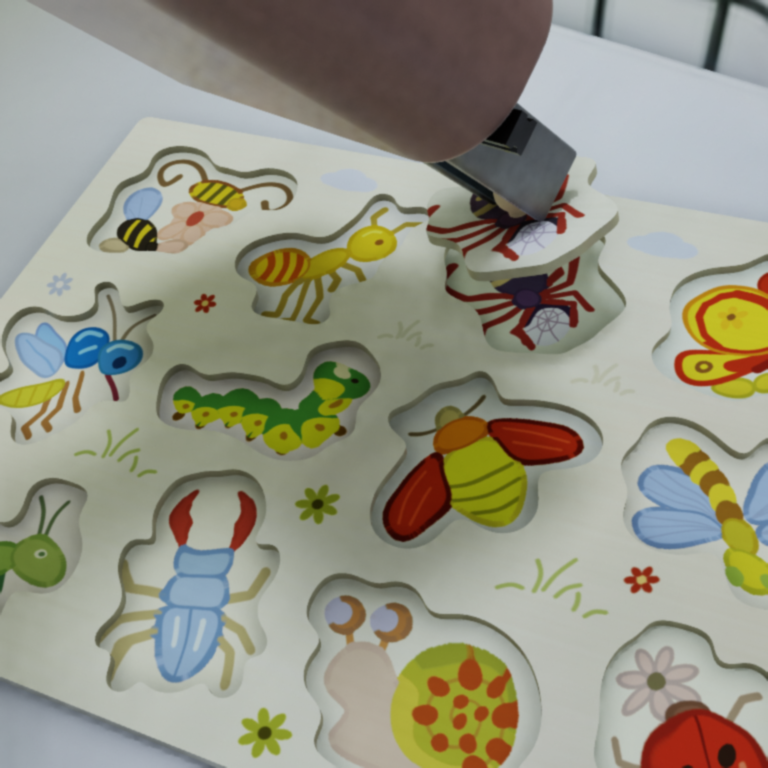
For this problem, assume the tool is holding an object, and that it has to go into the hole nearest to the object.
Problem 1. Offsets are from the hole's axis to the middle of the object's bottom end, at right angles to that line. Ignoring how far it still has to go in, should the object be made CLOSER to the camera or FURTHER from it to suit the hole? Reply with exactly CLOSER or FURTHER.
FURTHER

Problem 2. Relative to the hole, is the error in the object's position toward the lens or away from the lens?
Toward the lens

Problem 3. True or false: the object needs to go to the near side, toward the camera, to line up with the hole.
False

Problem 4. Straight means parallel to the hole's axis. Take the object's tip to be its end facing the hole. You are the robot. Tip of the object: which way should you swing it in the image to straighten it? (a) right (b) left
b

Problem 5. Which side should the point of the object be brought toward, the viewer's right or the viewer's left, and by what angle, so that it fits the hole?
The viewer's left, 11°

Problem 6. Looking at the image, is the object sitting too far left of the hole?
Yes

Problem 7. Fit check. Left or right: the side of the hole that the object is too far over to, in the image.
Left

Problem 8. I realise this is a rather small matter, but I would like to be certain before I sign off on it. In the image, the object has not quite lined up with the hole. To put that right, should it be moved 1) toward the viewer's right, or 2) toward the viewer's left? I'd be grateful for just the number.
1

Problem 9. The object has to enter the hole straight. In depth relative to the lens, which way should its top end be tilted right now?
Toward the lens
